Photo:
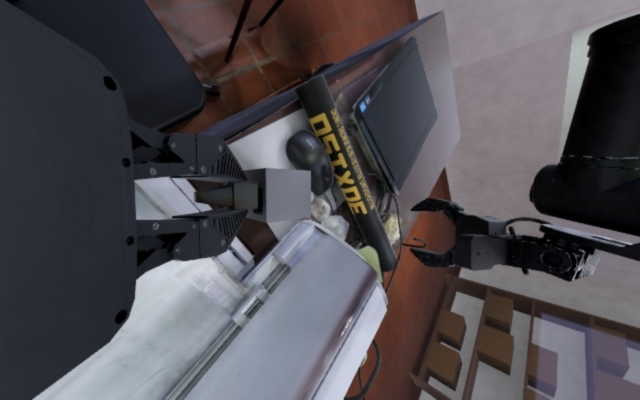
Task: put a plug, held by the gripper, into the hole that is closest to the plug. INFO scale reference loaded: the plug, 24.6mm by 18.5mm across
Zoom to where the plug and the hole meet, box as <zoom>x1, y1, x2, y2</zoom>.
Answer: <zoom>170, 130, 290, 250</zoom>
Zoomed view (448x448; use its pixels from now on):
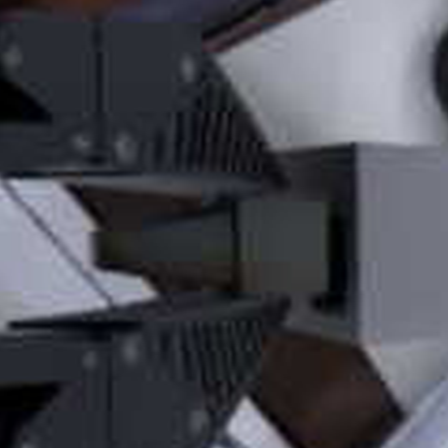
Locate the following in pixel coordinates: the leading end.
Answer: (313, 242)
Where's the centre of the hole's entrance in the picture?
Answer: (327, 265)
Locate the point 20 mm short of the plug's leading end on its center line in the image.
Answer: (231, 245)
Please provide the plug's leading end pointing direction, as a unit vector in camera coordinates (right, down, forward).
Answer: [0.78, -0.05, 0.63]
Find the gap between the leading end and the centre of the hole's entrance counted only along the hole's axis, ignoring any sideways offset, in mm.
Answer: 5
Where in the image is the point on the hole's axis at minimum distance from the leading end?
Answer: (307, 266)
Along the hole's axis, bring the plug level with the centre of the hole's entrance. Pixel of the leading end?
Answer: (332, 241)
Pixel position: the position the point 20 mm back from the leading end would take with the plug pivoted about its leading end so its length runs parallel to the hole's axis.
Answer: (233, 244)
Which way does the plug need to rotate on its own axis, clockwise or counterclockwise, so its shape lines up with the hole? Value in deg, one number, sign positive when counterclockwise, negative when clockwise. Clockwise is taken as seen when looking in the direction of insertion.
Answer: +2
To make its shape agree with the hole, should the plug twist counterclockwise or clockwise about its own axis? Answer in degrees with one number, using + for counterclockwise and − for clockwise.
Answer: +2
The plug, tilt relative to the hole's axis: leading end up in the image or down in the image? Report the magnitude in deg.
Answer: 0°
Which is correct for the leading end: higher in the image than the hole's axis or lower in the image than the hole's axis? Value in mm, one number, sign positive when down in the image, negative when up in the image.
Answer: -6
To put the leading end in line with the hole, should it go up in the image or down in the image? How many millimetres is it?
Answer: 6 mm down
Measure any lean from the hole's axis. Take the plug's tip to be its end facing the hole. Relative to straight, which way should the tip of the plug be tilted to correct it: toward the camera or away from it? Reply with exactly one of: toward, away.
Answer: away
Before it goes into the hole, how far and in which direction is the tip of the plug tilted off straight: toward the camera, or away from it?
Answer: 4° toward the camera
